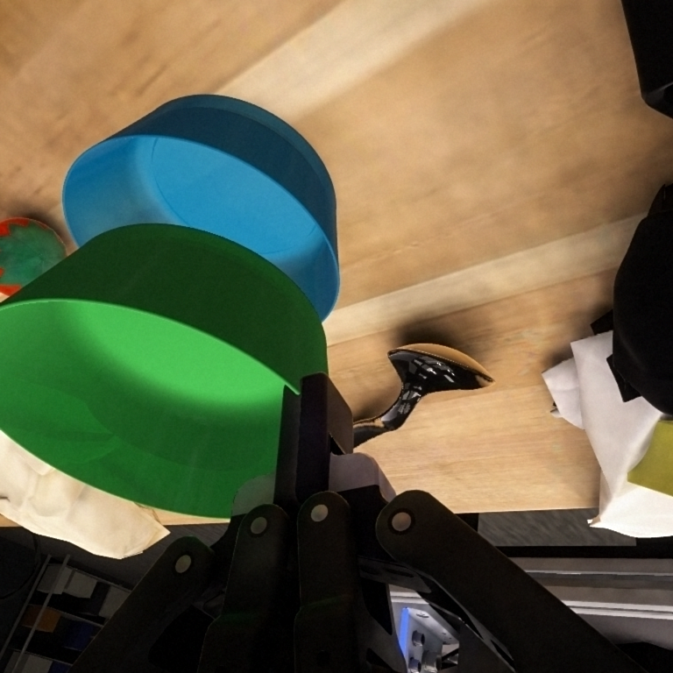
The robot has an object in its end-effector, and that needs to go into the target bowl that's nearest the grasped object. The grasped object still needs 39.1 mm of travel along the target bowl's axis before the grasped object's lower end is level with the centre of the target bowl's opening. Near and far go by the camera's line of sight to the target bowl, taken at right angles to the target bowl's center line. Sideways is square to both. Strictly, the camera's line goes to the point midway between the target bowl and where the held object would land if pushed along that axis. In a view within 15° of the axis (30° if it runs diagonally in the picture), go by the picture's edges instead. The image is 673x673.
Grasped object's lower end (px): x=200, y=325
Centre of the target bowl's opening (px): x=202, y=258
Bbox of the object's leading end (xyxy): [73, 221, 326, 402]
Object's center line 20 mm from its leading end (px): x=181, y=367
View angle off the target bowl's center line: 52 degrees
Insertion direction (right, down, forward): [0.22, -0.79, 0.58]
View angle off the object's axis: 52 degrees
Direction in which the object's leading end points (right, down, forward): [0.17, -0.74, 0.65]
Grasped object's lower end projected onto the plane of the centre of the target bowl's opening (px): x=233, y=252
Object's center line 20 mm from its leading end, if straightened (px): x=180, y=369
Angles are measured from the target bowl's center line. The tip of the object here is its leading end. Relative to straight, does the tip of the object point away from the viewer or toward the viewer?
away
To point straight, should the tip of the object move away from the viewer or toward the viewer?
toward
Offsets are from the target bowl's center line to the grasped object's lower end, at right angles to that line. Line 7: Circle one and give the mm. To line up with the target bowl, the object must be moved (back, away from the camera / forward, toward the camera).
Back, away from the camera, 13 mm
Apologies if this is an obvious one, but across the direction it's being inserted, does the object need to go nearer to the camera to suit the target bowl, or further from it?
further
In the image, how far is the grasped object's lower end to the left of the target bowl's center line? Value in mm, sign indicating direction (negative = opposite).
-10
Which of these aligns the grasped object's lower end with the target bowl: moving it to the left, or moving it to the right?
Left
